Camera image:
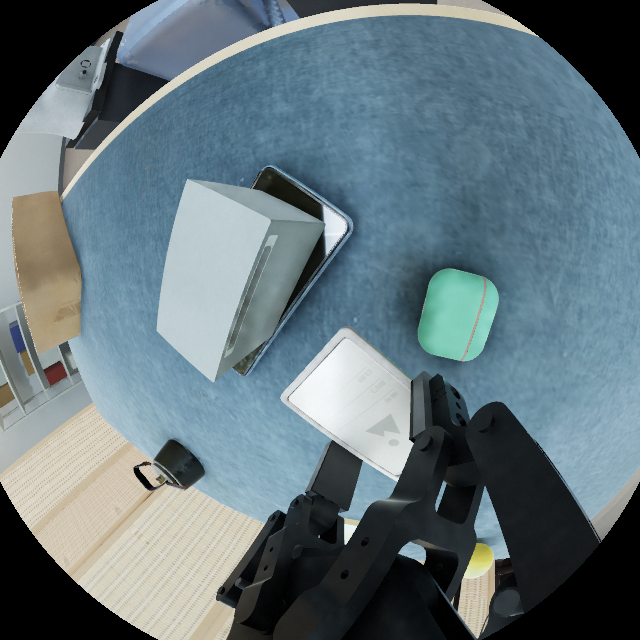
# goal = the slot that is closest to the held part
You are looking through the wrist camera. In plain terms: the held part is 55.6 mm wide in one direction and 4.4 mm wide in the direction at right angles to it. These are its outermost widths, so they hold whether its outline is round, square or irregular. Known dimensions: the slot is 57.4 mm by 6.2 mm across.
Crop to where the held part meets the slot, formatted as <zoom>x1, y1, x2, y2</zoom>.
<zoom>180, 170, 540, 530</zoom>
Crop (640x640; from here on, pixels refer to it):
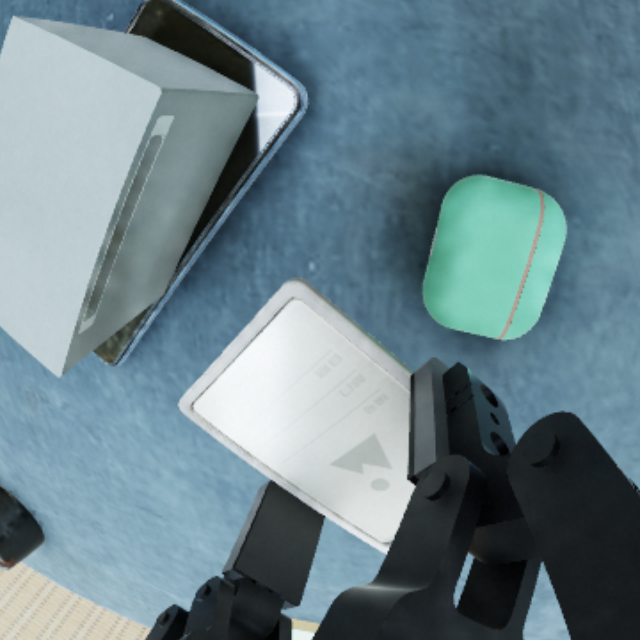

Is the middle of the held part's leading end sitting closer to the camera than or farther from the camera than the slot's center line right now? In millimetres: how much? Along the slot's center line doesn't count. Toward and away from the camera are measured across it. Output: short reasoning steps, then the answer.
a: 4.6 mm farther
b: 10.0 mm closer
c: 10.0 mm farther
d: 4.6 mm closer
Leading end at (226,347), slot at (117,237)
Gap along the axis ≈ 37.4 mm
Pushed straight in, it lands at (113,267)
Its miss has a component of 13.9 px farther from the camera
Scale that way ≈ 1.39 px/mm
Offset = 13.9 / 1.39 = 10.0 mm
Answer: c

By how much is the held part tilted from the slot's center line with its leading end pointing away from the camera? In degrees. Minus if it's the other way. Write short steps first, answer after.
If it were straight, the held part would be seen about 87° from end-on
It's seen about 93° from end-on
Its tail end leans 93 - 87 = 6° farther from the camera, so its leading end points closer to the camera
Answer: -6
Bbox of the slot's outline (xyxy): [82, 133, 165, 323]
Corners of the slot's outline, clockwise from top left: (151,135), (165,133), (95,314), (82,323)
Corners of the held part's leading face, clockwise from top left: (292,272), (288,279), (175,405), (181,396)
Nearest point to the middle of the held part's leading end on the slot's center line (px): (241,323)
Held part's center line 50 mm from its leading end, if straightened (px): (384,448)
